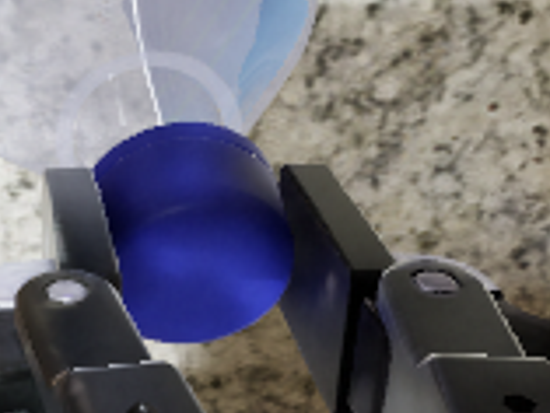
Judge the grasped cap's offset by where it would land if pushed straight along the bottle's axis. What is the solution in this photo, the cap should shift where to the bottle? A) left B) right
A

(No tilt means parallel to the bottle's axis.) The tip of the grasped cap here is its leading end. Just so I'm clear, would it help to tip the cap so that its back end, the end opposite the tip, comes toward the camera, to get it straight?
Yes

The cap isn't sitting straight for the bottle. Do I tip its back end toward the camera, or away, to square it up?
Toward

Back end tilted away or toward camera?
away
